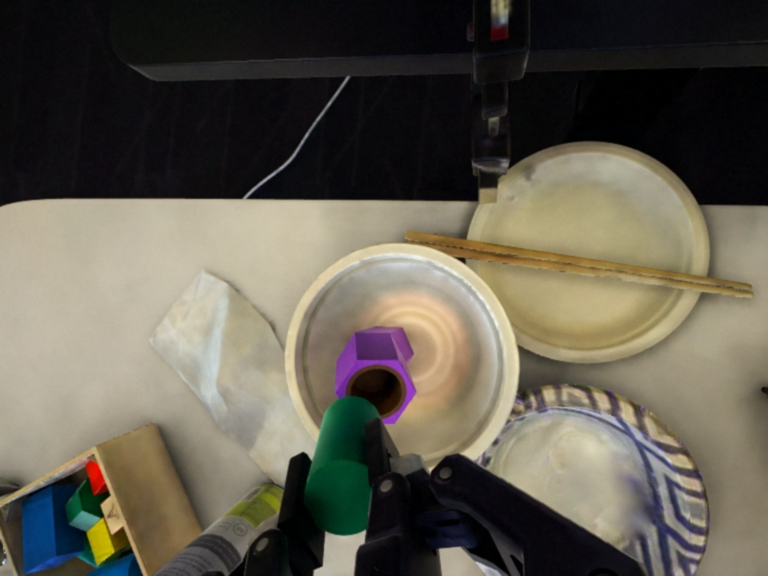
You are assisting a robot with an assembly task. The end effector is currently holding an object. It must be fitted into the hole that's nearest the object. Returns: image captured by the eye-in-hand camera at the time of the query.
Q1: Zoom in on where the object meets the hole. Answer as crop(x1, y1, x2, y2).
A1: crop(190, 290, 450, 550)
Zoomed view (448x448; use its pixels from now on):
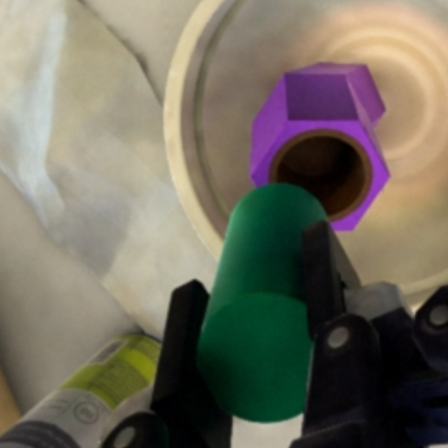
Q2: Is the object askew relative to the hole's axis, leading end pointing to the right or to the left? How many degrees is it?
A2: right, 2°
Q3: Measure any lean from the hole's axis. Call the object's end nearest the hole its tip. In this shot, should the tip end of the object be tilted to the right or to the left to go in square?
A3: It should be tilted to the left.
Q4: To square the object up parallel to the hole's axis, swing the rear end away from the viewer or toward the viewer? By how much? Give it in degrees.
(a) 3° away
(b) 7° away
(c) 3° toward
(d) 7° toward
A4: b
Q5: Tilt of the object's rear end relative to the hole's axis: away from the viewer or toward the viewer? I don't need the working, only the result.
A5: toward
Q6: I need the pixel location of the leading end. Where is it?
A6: (278, 230)
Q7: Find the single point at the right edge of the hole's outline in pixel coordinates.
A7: (365, 172)
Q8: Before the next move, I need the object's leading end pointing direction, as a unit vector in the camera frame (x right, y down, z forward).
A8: [-0.04, -0.12, 0.99]
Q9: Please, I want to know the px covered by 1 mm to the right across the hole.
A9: 3.0
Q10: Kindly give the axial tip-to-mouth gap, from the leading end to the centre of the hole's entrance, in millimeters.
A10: 30.6 mm
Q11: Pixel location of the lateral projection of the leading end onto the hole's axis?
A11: (328, 227)
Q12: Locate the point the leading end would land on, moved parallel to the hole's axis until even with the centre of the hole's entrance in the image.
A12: (277, 179)
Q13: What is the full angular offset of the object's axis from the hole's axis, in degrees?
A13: 8°
